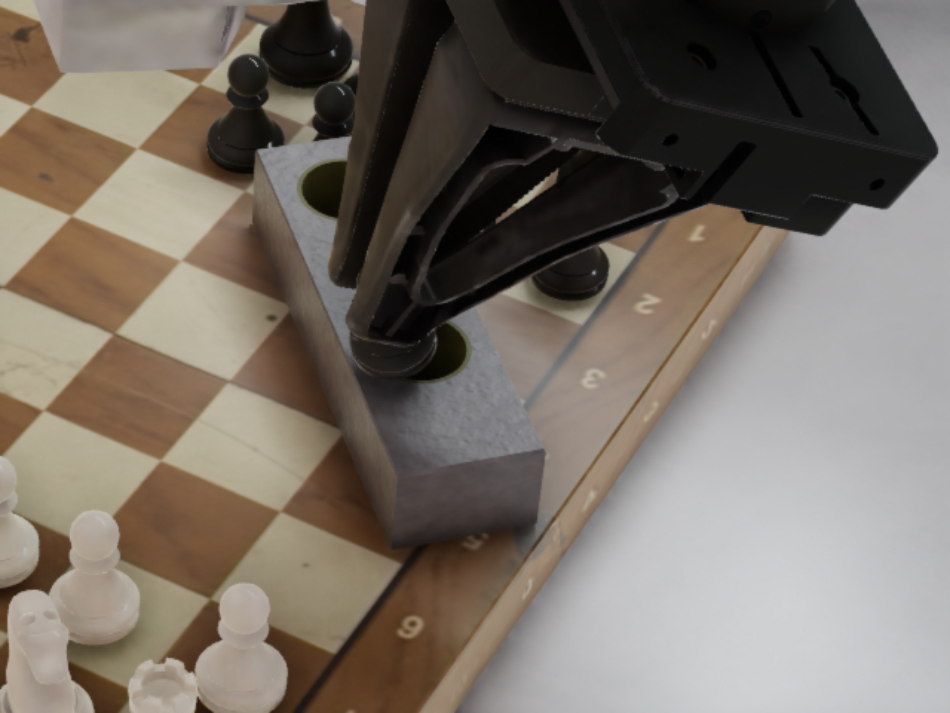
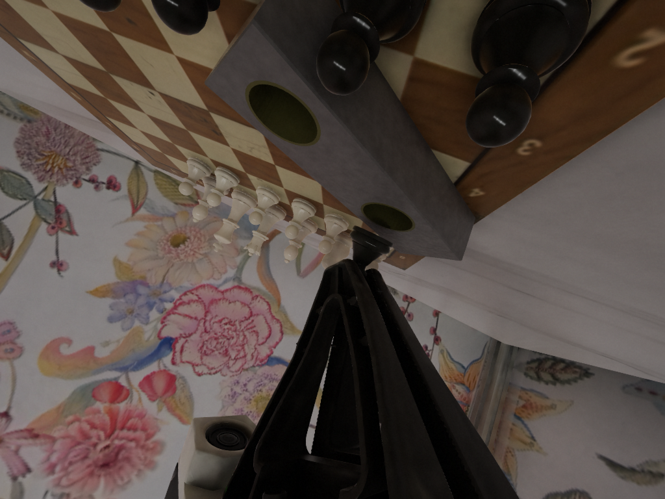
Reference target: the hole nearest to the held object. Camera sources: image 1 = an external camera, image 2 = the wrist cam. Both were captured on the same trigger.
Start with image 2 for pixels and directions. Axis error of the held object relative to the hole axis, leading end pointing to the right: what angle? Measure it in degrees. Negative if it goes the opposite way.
4
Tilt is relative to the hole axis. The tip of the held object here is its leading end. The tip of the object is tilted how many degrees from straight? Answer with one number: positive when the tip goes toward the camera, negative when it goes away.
+18°
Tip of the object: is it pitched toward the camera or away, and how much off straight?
Toward, 18°
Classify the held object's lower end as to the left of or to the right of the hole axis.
Left
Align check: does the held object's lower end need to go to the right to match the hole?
Yes
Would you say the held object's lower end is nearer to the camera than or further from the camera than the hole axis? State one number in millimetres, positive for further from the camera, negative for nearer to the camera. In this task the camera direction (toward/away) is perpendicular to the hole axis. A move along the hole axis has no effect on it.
6.5
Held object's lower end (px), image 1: (394, 344)
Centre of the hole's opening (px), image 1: (419, 347)
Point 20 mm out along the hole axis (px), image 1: (426, 266)
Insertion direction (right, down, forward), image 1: [-0.08, 0.73, 0.68]
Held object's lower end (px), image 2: (373, 234)
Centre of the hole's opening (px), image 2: (387, 218)
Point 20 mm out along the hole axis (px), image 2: (365, 271)
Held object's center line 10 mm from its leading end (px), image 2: (361, 258)
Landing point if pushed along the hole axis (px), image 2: (378, 222)
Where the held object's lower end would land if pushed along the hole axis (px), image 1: (393, 364)
